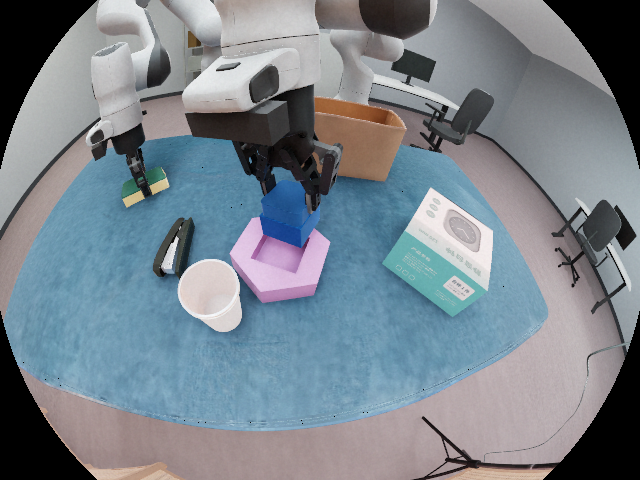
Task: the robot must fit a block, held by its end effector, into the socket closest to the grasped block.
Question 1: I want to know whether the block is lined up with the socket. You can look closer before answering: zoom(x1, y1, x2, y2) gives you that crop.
zoom(230, 170, 380, 320)
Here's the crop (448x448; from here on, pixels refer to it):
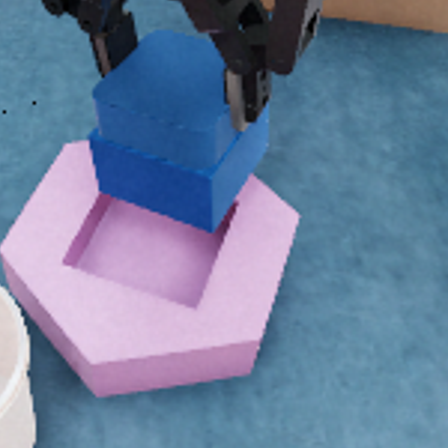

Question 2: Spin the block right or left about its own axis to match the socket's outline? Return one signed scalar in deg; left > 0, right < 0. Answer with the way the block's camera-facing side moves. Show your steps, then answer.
Across its bottom, its midline runs from (131, 150) to (242, 188)
Matched to the socket, that would run from (126, 156) to (245, 182)
So it's rolled about 8° left
Answer: -8

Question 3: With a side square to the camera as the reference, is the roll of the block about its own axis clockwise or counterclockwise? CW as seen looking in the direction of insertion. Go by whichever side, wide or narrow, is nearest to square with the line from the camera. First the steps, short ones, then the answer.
Across its bottom, its midline runs from (131, 150) to (242, 188)
Square to the camera, that would run from (121, 174) to (247, 164)
So it's rolled about 31° clockwise
Answer: Clockwise

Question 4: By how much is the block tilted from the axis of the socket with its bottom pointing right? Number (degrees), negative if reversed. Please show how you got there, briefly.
Bottom at (184, 169)
50 mm back along its center line: (179, 93)
If it were straight, that would be at (191, 96)
The difference has a component of 12.7 px left
At about 2.15 px/mm, that's 12.7 / 2.15 = 5.9 mm
Its back end leans asin(5.9 / 50) = 7° that way, so its bottom points right
Answer: 7

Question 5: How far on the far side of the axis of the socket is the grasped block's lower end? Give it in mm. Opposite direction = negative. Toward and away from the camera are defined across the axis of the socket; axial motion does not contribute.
29.6

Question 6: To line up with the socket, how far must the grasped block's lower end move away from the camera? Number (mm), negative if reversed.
-29.6

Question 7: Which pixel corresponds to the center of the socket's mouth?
(152, 231)

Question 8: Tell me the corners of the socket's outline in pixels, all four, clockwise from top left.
(116, 163), (239, 201), (196, 310), (60, 263)

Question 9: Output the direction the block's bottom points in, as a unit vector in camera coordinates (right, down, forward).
[-0.03, 0.66, 0.75]

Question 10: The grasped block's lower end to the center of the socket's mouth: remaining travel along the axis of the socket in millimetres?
Unclear at this size: about 0 to 24 mm. A closer look would settle it.

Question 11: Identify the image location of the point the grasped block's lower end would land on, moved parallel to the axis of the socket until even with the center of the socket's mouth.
(182, 188)
